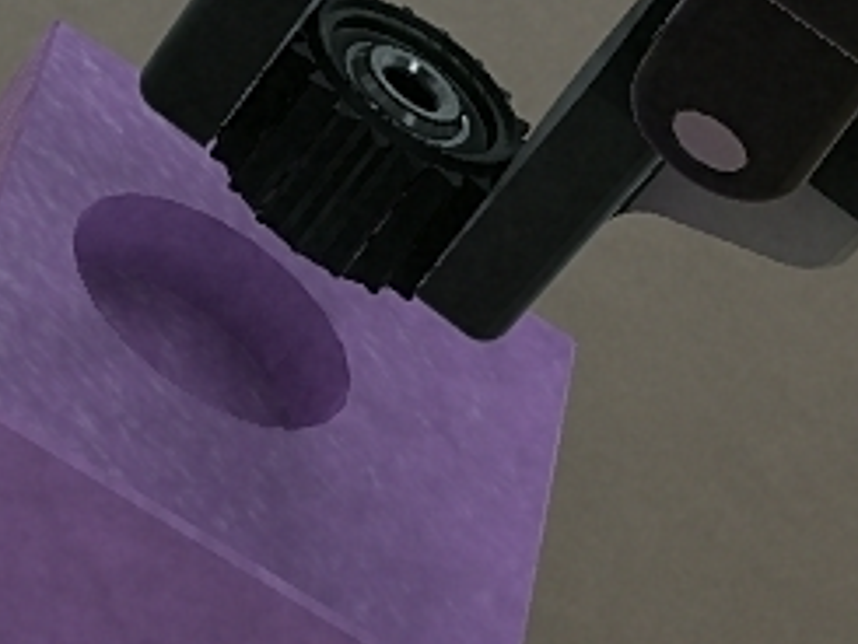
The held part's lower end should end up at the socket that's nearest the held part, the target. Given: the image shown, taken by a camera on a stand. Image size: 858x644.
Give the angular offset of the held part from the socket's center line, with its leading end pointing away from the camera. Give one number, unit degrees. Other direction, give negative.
-1.5
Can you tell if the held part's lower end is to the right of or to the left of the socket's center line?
Right
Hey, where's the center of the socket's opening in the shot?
(212, 309)
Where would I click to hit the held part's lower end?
(324, 201)
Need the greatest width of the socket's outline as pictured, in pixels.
326 px
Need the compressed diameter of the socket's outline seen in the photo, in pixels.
161 px
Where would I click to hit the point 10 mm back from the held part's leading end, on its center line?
(406, 94)
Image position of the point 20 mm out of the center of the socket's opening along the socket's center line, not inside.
(372, 99)
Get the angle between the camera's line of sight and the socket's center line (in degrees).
60.2°
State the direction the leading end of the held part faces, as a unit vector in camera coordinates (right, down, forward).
[-0.54, 0.72, 0.43]
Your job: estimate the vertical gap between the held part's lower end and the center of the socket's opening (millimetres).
11.7 mm
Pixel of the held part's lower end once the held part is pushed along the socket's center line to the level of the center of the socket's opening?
(231, 323)
